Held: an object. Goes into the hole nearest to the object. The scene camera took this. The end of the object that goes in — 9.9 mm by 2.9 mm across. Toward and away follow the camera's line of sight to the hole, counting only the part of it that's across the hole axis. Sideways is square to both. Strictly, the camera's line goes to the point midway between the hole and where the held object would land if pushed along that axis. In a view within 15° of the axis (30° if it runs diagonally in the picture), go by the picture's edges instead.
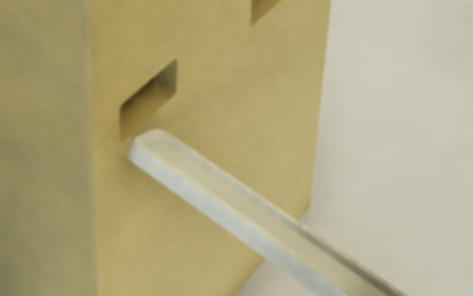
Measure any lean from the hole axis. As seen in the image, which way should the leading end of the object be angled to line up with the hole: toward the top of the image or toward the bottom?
bottom
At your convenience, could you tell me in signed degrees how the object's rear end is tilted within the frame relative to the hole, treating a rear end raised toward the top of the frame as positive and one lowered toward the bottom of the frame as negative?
-6.7°
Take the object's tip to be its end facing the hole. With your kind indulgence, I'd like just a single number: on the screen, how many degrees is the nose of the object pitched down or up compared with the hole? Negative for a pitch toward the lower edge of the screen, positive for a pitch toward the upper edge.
+6.7°
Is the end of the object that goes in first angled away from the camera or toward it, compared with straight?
toward
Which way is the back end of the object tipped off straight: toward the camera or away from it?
The back end is tipped away from the camera.
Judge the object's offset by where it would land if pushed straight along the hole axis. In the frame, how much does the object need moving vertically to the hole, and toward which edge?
6.0 mm, toward the top edge
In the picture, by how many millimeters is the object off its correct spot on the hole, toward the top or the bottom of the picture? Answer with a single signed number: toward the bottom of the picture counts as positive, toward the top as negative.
+6.0 mm
